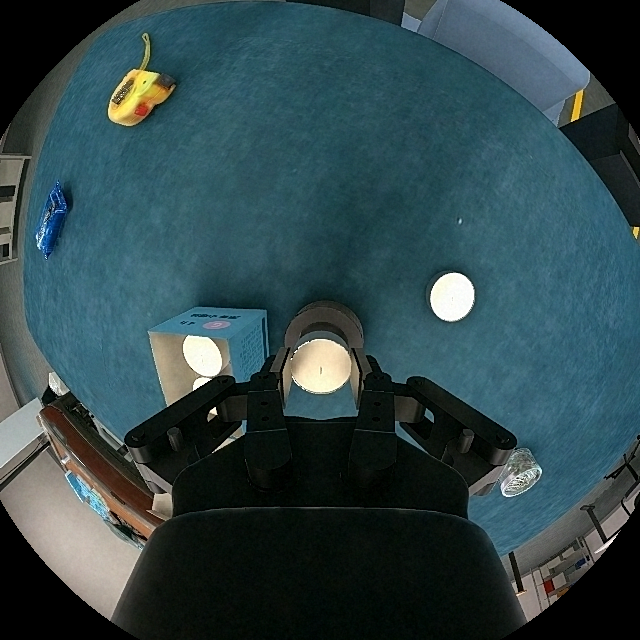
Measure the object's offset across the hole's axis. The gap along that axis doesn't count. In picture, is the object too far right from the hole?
Yes
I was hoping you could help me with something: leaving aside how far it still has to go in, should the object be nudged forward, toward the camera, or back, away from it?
back
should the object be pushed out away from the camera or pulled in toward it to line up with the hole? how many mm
pushed out away from the camera, 4.8 mm
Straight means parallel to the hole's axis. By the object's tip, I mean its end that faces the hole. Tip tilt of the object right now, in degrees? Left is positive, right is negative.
+8°
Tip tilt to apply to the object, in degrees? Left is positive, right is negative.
-8°
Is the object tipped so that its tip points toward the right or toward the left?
Its tip points toward the left.
